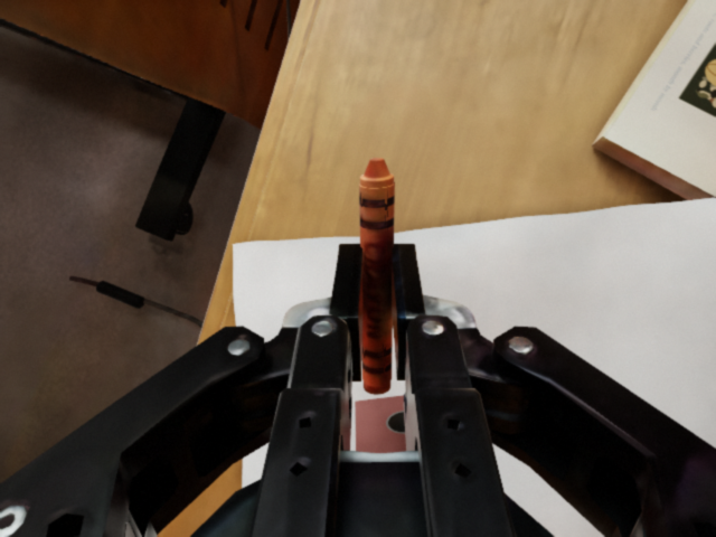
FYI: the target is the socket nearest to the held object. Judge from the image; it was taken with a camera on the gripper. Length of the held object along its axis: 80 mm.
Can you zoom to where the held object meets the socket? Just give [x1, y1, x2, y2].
[280, 250, 490, 460]
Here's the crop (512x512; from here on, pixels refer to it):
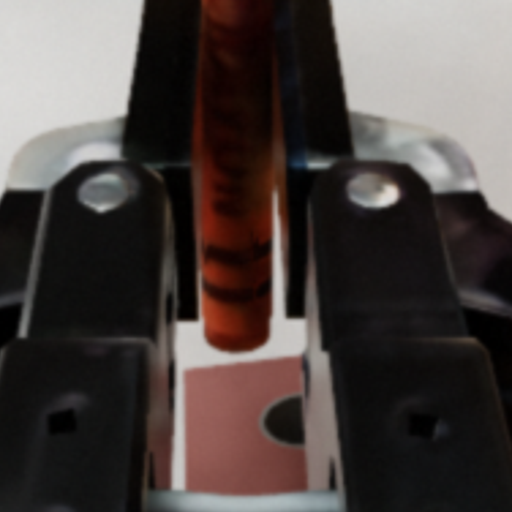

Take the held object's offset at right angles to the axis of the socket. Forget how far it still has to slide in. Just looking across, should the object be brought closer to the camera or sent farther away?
farther away

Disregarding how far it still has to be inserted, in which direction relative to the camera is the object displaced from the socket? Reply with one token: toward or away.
toward
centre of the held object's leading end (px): (237, 337)
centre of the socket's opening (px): (305, 419)
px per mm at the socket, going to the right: 6.6
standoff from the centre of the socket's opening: 18.7 mm
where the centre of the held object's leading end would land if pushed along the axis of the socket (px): (252, 434)
